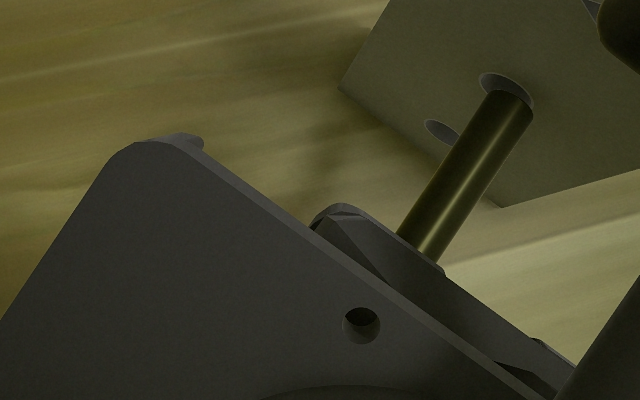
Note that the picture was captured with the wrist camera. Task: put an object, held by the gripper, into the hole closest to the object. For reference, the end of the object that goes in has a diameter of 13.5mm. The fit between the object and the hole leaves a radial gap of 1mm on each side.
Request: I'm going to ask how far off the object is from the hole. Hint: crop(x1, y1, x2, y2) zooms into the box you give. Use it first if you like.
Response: crop(360, 10, 630, 280)
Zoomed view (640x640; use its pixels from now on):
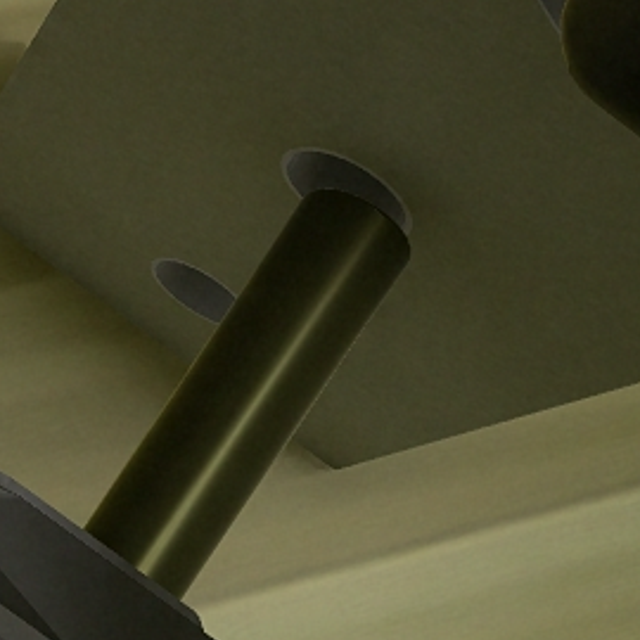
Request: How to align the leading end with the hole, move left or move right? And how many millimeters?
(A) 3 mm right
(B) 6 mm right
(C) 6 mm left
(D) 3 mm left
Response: D
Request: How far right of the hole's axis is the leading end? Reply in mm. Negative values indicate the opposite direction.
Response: 3
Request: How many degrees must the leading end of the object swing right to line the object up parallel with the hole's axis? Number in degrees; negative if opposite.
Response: 1
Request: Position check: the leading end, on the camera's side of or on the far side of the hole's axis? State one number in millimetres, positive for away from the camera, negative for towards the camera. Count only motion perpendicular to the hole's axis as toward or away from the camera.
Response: -9
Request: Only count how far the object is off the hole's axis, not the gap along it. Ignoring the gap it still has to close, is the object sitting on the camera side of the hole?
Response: Yes
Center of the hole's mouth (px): (345, 194)
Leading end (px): (358, 224)
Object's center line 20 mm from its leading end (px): (266, 367)
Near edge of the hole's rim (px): (362, 168)
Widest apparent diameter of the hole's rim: 135 px
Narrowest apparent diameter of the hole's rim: 60 px
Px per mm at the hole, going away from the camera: 3.8
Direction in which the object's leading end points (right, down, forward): [0.56, -0.80, 0.21]
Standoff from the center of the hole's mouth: 6 mm
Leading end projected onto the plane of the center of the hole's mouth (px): (388, 180)
